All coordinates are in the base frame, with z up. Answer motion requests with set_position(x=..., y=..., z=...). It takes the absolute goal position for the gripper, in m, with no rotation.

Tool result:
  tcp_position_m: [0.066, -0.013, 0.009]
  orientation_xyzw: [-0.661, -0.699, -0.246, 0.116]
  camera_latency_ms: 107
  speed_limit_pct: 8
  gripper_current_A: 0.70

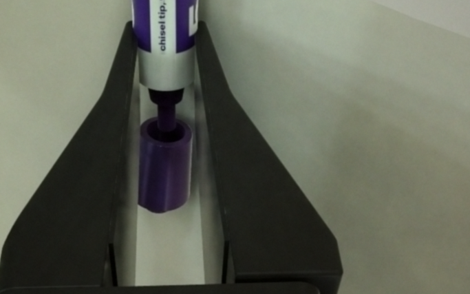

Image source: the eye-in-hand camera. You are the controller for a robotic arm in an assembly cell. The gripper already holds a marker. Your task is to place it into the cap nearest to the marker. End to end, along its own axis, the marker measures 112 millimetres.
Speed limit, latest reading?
8%
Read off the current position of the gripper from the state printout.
[0.066, -0.013, 0.009]
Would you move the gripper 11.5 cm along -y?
set_position(x=0.066, y=-0.128, z=0.009)
